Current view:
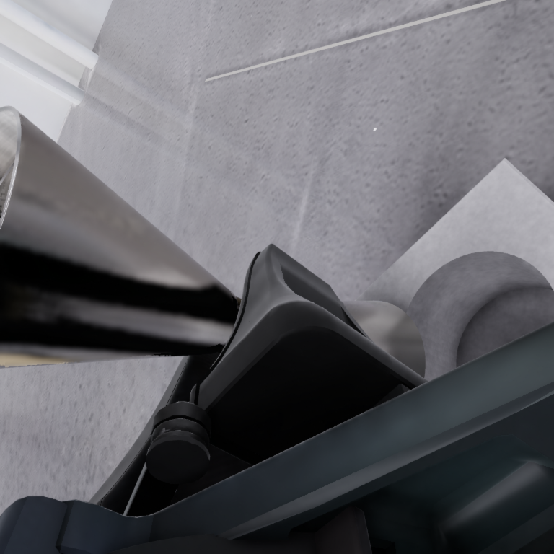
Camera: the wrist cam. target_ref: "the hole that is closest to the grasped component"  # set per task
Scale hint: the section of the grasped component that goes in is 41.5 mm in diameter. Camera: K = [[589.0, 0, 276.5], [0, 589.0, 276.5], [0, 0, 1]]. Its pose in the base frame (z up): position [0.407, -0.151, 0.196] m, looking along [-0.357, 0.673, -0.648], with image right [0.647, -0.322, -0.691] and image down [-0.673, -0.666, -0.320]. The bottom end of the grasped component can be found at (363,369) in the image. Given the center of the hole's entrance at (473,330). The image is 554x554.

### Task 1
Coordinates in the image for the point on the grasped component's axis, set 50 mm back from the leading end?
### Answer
(235,327)
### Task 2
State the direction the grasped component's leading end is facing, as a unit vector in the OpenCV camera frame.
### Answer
[0.70, 0.30, 0.65]
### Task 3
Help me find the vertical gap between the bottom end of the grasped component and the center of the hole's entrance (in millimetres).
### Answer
3 mm
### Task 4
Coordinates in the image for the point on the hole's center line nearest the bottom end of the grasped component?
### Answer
(468,327)
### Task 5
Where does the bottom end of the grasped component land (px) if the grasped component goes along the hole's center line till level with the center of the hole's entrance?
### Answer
(368,371)
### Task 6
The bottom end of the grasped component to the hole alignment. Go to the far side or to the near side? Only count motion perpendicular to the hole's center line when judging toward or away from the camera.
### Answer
near side
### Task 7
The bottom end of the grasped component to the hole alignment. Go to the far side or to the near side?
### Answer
near side
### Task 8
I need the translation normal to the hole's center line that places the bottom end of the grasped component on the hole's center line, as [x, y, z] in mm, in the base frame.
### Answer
[32.1, -11.6, 0.0]
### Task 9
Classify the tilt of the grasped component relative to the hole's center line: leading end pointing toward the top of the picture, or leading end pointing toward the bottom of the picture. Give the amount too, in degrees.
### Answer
up, 1°
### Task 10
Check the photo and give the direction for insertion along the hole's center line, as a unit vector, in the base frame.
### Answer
[0.00, 0.00, -1.00]
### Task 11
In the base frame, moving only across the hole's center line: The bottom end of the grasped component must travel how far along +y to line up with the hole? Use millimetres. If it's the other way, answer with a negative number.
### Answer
-12
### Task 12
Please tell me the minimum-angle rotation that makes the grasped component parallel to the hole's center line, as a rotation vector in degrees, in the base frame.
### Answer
[-1, 1, 0]
